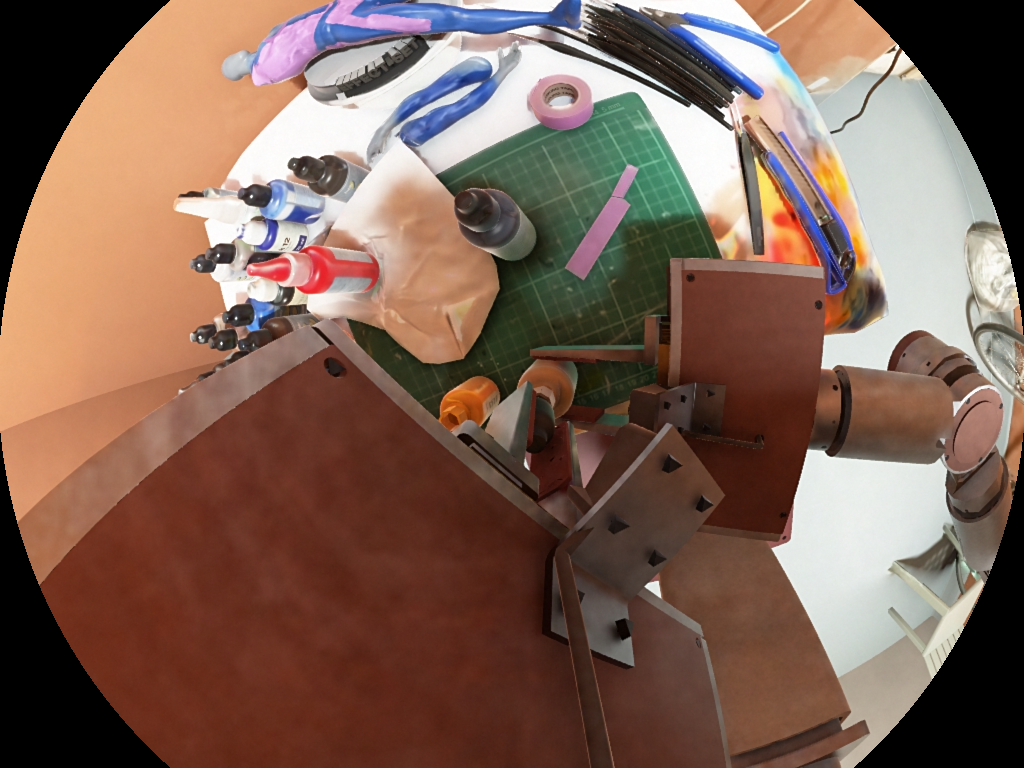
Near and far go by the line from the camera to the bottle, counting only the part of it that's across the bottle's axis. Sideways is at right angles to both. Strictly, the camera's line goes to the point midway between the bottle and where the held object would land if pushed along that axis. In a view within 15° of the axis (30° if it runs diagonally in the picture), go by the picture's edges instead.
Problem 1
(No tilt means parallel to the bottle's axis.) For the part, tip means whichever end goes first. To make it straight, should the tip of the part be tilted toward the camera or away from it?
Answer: The tip should be tilted 3° away from the camera.
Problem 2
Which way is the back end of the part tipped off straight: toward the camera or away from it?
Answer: The back end is tipped away from the camera.
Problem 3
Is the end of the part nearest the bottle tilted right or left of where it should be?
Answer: left
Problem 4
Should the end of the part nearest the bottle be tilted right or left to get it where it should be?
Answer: right
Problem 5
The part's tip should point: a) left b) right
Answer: b
